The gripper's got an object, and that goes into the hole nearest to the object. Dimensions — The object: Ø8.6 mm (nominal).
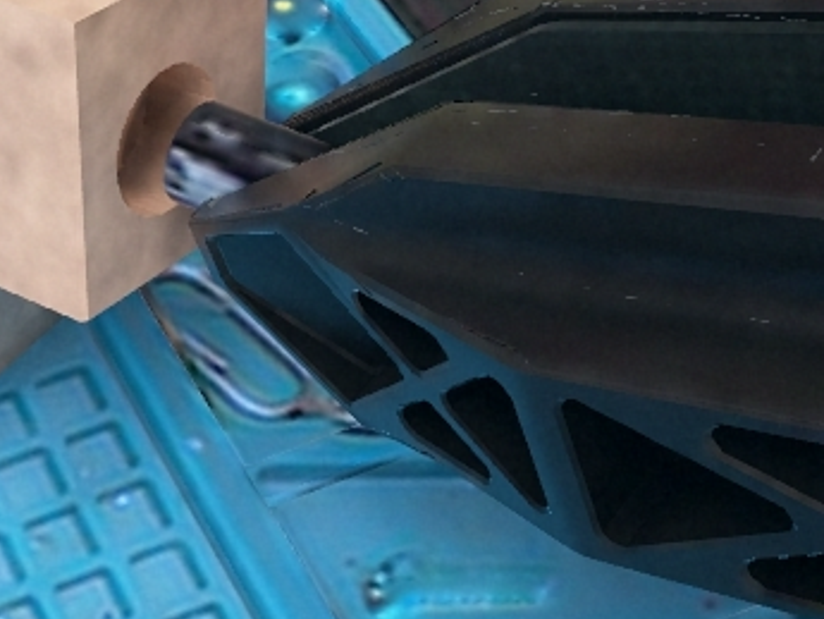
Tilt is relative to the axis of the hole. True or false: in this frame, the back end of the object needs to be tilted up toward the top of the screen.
True
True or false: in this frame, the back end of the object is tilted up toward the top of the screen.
False
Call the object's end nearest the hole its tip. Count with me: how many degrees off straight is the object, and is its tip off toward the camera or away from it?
4 degrees, toward the camera.
